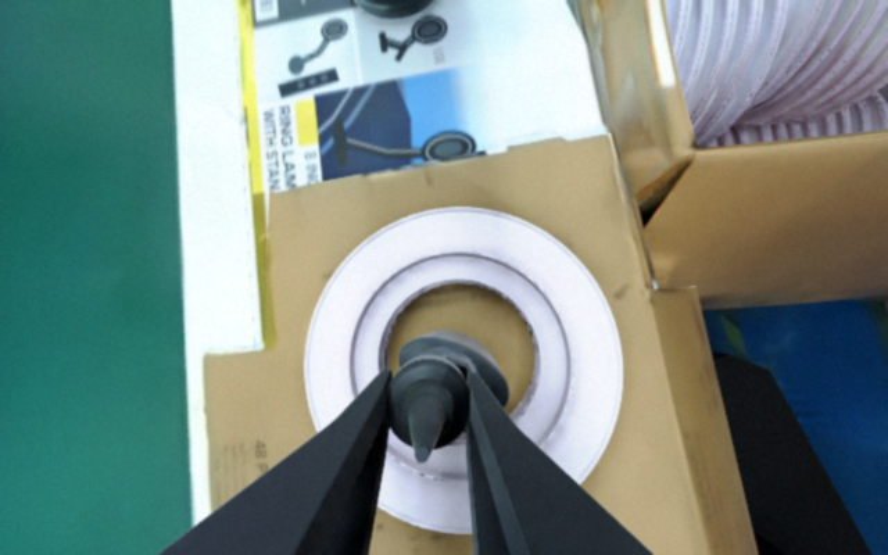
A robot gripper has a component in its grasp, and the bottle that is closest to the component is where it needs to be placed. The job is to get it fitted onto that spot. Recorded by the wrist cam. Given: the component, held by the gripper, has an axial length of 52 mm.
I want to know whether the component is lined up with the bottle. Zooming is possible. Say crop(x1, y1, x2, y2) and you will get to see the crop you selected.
crop(320, 320, 490, 490)
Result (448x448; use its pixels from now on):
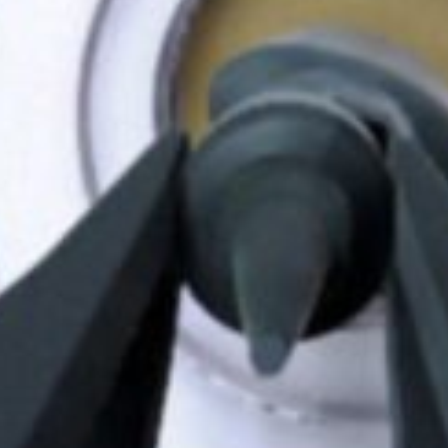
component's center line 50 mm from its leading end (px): (270,345)

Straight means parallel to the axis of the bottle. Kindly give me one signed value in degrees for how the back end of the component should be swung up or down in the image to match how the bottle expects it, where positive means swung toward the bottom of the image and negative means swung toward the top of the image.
+2°
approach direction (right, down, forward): [0.08, 0.12, 0.99]
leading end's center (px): (288,193)

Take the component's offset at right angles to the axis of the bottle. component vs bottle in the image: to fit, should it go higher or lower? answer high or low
high

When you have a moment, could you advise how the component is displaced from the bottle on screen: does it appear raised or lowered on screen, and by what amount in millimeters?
Lowered, 1.4 mm

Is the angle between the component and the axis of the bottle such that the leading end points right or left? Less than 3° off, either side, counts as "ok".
left

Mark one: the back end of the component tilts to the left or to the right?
right

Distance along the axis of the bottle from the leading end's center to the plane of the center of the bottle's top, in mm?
Hard to tell when looking along the axis: roughly 0 to 6 mm. A side view would help.
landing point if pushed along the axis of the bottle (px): (291,187)
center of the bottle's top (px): (341,177)
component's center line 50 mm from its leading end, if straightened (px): (198,366)
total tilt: 6°
